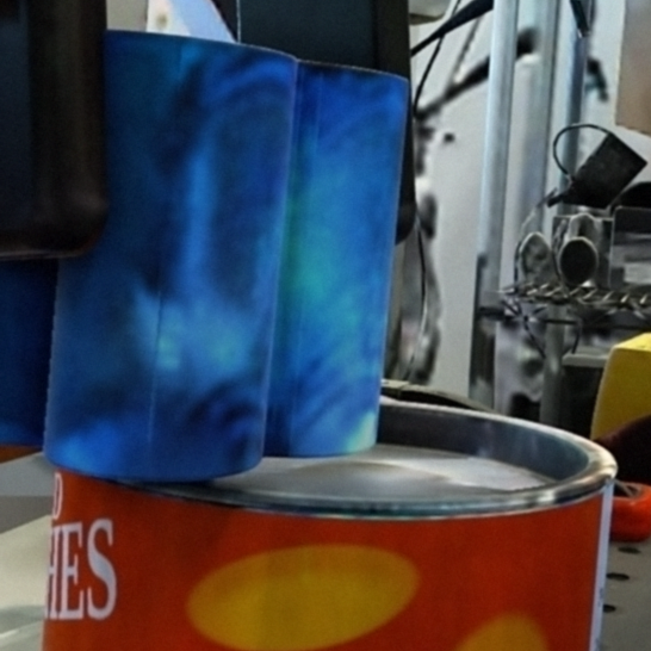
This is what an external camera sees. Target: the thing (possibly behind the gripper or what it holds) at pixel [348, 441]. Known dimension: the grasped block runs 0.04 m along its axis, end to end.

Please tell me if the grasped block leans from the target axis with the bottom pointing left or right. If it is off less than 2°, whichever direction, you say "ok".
ok

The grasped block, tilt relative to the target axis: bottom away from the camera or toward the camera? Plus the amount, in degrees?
Away, 1°

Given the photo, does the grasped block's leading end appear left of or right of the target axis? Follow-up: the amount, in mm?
Left, 20 mm

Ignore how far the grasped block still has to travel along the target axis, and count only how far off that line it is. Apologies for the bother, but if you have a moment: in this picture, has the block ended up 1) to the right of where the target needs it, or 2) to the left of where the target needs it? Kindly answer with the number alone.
2

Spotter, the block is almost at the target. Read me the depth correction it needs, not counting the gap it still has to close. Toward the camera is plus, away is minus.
-14 mm

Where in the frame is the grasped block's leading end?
(165, 433)

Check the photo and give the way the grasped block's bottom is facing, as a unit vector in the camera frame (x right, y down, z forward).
[-0.10, 0.99, 0.05]

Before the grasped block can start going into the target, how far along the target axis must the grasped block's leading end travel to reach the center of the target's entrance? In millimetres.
3 mm

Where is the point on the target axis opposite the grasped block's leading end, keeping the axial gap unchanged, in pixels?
(350, 417)

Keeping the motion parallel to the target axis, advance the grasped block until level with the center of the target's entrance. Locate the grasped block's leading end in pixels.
(164, 461)
